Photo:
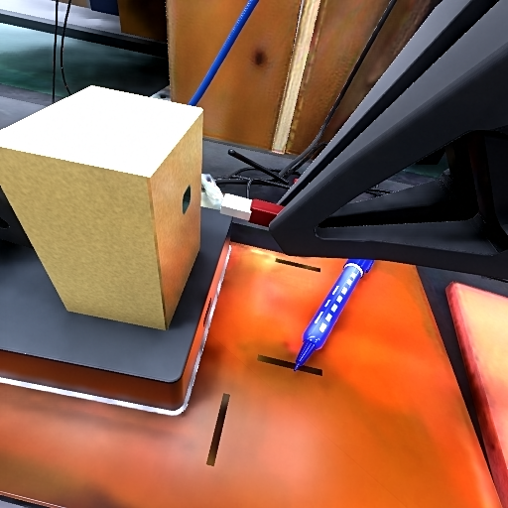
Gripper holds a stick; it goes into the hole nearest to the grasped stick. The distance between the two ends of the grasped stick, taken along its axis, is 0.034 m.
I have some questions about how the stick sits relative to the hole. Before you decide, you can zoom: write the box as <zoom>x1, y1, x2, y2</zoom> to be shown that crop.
<zoom>170, 140, 300, 270</zoom>
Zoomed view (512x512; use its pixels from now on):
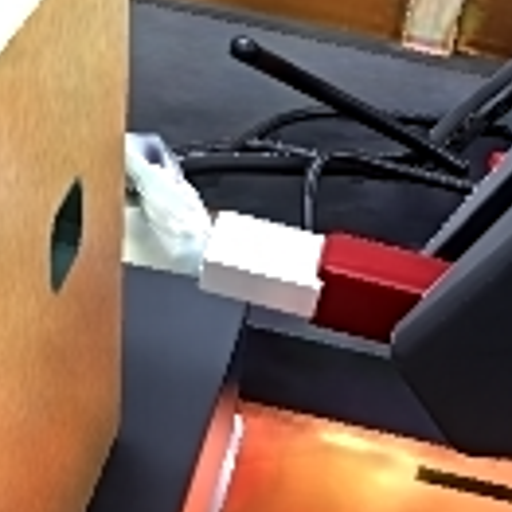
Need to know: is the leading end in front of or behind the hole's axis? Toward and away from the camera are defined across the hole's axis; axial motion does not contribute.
behind
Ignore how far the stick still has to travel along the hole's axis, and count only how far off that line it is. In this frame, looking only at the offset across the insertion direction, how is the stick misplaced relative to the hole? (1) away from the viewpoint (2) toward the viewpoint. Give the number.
1
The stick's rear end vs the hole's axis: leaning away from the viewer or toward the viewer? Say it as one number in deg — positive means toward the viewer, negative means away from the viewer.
-2
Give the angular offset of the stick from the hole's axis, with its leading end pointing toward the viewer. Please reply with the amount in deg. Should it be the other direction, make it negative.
2
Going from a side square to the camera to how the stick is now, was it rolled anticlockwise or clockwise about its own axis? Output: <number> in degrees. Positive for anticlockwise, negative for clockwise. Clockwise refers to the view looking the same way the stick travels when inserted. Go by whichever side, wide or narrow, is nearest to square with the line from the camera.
35
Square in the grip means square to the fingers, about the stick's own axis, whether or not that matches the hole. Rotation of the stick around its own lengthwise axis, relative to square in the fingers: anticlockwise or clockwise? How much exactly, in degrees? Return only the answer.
1° anticlockwise
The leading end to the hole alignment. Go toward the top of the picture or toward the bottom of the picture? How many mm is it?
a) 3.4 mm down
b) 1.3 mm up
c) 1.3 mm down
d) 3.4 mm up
c
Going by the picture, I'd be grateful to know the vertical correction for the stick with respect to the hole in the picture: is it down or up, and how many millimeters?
Down, 1.3 mm
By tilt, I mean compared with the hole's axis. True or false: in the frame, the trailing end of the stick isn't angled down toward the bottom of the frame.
False
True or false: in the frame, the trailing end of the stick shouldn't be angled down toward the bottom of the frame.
True
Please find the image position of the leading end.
(209, 248)
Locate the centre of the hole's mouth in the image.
(67, 235)
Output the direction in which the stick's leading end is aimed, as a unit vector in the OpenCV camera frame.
[-0.97, -0.24, -0.05]
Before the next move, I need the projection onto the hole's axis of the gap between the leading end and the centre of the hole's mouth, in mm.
12.1
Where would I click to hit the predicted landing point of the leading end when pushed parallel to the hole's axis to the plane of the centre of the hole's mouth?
(75, 221)
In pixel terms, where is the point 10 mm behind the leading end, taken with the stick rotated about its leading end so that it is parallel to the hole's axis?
(319, 271)
